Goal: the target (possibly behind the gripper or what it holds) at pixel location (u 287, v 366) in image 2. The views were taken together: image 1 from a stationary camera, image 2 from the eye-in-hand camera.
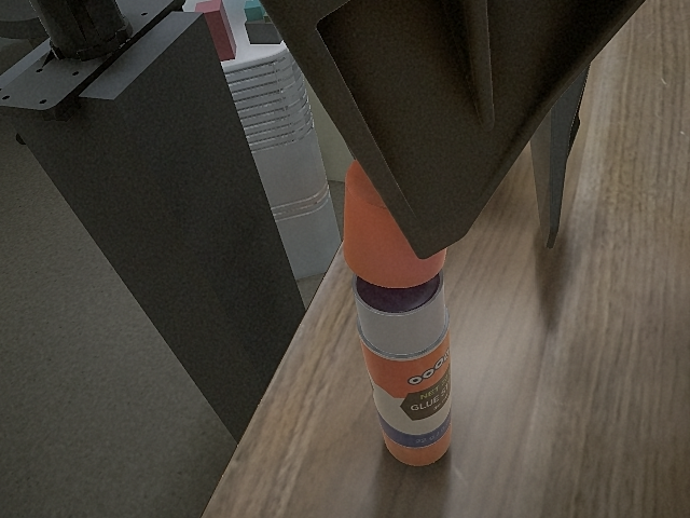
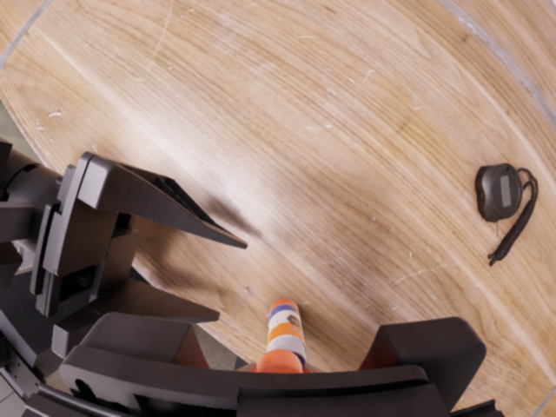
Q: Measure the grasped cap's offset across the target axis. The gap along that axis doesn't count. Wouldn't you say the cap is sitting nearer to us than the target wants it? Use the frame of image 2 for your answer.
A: Yes

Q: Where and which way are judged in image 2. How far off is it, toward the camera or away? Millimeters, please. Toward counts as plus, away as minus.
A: +2 mm

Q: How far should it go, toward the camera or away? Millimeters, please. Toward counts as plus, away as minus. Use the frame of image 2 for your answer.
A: -2 mm

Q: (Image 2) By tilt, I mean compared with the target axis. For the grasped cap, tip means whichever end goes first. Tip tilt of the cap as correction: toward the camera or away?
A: As correction, the tip should be tilted 10° toward the camera.

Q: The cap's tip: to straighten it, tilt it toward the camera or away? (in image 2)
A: Toward, by 10°.

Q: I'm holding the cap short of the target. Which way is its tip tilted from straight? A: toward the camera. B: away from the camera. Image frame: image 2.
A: B

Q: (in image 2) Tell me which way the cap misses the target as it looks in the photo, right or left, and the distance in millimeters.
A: Left, 5 millimeters

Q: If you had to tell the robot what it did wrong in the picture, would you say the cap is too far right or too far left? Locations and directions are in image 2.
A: I'd say it's too far left.
